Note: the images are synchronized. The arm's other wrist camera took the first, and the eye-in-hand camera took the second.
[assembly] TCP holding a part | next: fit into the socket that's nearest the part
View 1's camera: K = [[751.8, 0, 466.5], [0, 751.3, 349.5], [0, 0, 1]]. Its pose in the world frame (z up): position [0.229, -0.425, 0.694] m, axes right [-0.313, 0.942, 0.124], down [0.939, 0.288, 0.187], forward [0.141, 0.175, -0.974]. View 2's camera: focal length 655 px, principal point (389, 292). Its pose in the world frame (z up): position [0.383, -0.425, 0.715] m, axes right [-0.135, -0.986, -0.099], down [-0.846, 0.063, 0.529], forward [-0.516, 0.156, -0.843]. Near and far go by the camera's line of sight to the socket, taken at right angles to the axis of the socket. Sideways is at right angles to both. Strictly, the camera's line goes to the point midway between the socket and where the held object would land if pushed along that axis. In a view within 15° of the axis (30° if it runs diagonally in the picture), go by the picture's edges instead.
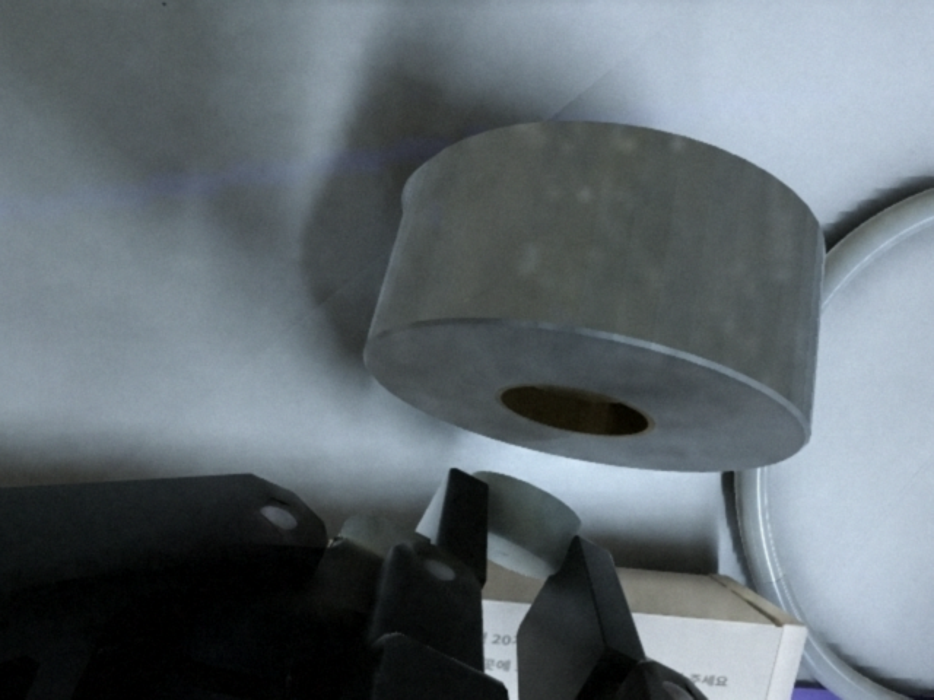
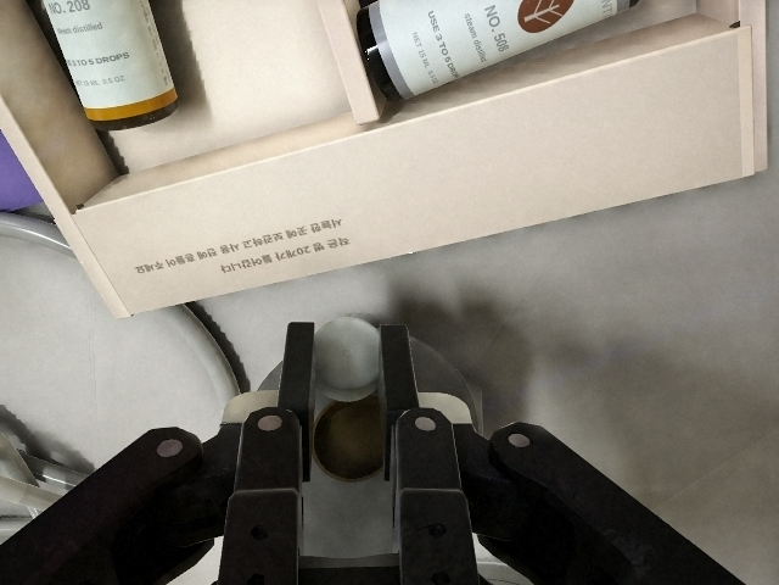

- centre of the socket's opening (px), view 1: (573, 412)
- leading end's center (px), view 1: (524, 501)
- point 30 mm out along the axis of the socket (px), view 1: (538, 597)
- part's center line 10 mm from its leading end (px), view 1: (502, 552)
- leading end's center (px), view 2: (347, 364)
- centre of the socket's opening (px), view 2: (354, 436)
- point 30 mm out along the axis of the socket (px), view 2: (329, 397)
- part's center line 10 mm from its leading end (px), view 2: (347, 352)
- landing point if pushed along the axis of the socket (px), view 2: (357, 383)
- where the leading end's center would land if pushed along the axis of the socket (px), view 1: (539, 428)
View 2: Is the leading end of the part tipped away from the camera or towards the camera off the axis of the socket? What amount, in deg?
11 degrees away
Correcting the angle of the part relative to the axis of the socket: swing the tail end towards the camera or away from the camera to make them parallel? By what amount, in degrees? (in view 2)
11 degrees away
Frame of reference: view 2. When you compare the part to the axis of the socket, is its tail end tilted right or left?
right
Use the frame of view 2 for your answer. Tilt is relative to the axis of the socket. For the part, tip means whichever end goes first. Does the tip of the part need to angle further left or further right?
Further right
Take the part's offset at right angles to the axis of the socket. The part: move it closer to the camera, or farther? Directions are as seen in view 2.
Closer
